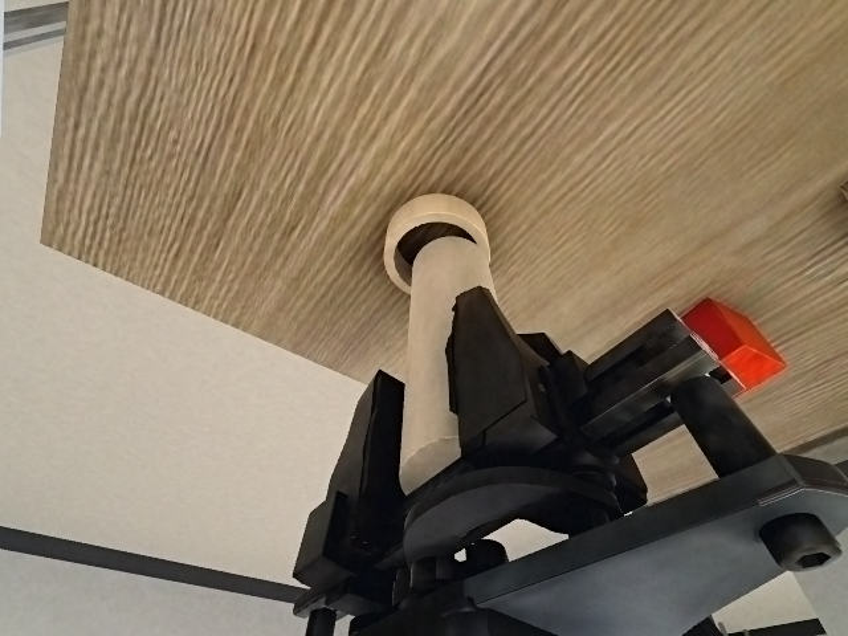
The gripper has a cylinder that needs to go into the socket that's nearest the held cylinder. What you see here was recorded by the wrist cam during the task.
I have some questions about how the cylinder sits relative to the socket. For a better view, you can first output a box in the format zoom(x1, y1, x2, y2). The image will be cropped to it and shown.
zoom(370, 180, 570, 380)
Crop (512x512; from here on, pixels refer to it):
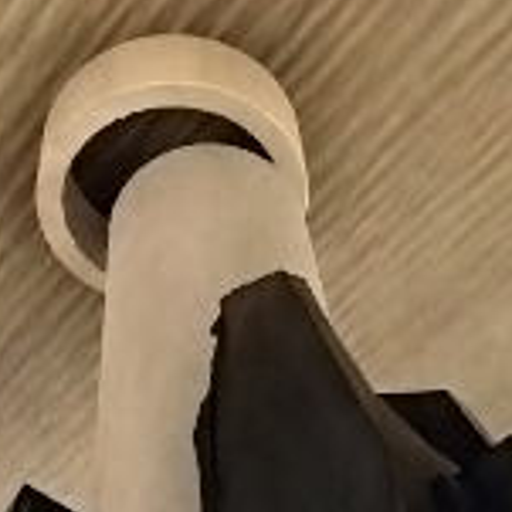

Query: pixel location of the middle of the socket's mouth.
[171, 205]

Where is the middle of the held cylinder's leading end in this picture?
[206, 233]

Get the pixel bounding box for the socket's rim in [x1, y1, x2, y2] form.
[62, 107, 280, 289]

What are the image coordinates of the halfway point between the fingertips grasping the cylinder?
[195, 453]

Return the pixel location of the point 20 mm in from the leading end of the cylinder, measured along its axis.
[212, 304]

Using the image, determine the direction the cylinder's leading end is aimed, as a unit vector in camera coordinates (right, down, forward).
[0.01, -0.57, 0.82]

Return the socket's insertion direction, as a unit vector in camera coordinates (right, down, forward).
[0.02, -0.67, 0.74]

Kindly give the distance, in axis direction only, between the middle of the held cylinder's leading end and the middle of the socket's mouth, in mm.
2.9 mm

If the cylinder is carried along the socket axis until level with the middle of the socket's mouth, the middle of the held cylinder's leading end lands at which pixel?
[205, 222]

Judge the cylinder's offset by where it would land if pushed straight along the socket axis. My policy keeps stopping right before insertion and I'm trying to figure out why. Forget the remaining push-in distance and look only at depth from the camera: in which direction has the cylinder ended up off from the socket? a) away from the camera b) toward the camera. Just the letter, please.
a

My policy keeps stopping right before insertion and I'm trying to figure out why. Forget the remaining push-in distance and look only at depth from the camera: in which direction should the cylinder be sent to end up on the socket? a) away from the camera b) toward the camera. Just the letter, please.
b

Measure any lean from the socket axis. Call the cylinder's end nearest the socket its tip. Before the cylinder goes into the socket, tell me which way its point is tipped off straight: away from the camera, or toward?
Away

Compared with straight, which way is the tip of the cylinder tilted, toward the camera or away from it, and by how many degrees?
Away from the camera, 7°

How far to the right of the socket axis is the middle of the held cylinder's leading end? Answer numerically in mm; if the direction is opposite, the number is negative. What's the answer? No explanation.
5.1

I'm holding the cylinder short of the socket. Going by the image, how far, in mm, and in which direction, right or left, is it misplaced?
5.1 mm, right

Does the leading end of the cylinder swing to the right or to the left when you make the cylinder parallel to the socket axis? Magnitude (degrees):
Right, 1 degree
